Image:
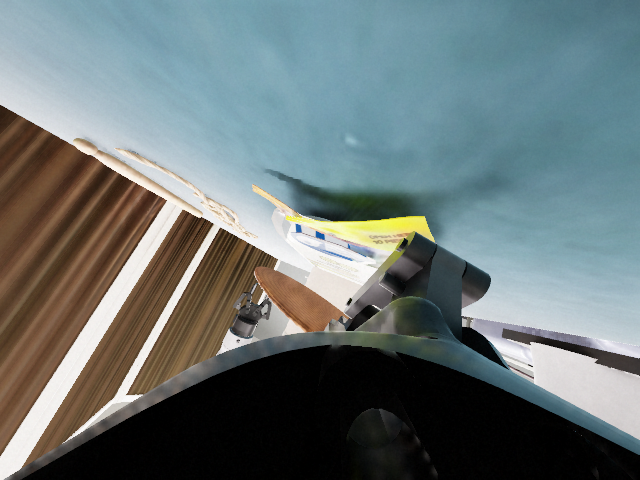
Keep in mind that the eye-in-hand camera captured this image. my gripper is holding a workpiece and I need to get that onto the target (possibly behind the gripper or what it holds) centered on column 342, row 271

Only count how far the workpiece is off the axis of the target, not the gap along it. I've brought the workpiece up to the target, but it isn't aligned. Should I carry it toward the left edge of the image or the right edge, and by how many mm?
The right edge, 2 mm
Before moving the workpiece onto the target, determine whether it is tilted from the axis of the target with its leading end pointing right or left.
Right
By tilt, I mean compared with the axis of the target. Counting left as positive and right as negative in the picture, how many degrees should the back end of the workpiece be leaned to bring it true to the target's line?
-12°
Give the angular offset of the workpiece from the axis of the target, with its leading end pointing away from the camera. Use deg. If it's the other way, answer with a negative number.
-4
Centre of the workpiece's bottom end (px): (325, 310)
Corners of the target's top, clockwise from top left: (271, 229), (421, 285), (377, 291), (311, 265)
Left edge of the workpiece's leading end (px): (264, 265)
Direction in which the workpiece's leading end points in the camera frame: [0.56, -0.82, 0.12]
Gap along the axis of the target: 44 mm
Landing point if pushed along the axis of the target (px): (340, 269)
